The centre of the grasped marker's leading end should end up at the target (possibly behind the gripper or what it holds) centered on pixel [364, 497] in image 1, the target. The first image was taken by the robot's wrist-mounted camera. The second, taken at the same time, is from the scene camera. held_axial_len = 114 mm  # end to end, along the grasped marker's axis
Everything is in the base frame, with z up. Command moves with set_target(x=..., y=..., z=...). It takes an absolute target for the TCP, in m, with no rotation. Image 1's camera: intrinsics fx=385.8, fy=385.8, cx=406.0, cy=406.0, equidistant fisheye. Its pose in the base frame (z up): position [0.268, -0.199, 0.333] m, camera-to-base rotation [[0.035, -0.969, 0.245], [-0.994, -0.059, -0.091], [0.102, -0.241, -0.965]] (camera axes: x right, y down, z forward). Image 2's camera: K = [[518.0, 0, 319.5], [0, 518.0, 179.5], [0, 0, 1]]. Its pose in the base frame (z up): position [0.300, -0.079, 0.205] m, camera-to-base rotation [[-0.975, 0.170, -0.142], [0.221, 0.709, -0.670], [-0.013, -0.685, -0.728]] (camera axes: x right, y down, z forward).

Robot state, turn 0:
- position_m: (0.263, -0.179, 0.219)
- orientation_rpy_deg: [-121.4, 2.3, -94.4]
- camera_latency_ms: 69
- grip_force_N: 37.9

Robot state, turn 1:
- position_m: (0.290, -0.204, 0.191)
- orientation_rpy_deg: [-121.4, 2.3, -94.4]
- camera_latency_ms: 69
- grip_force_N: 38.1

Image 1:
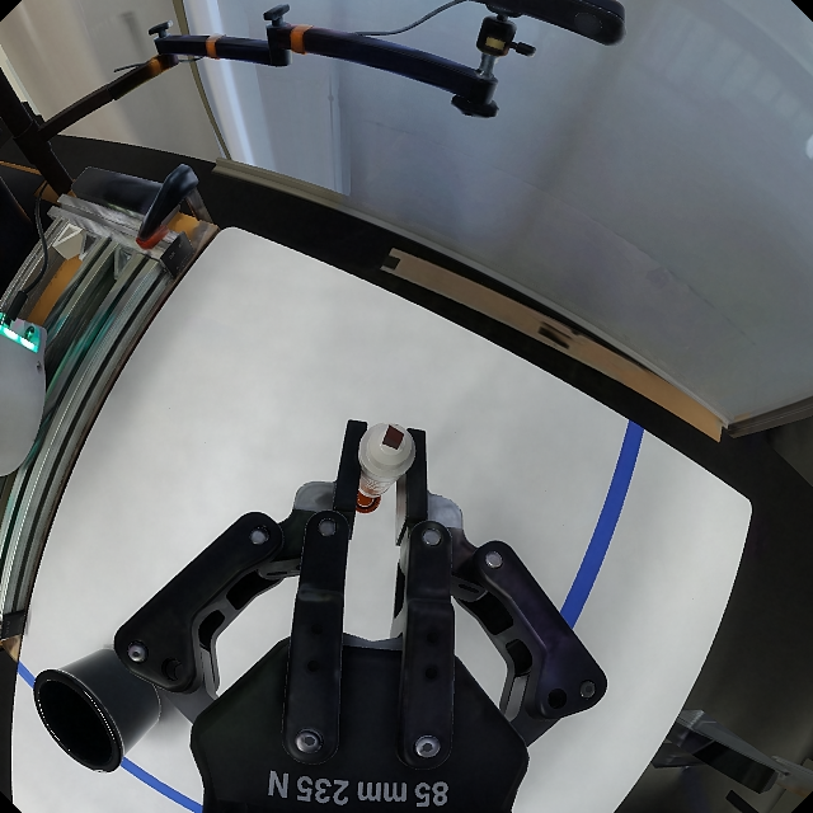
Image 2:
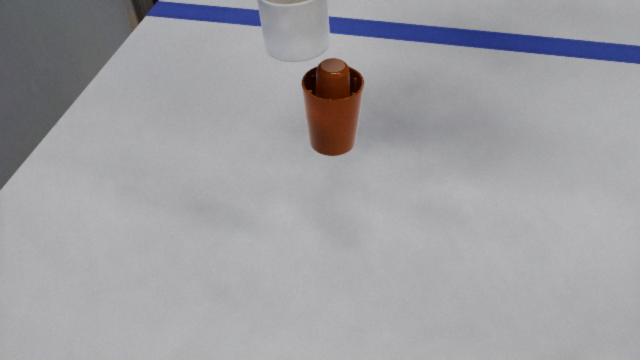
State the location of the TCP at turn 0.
(0.263, -0.179, 0.219)

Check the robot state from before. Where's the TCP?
(0.290, -0.204, 0.191)

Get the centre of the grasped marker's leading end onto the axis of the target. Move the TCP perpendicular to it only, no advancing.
set_target(x=0.281, y=-0.200, z=0.191)

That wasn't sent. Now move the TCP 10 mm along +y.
set_target(x=0.290, y=-0.194, z=0.191)
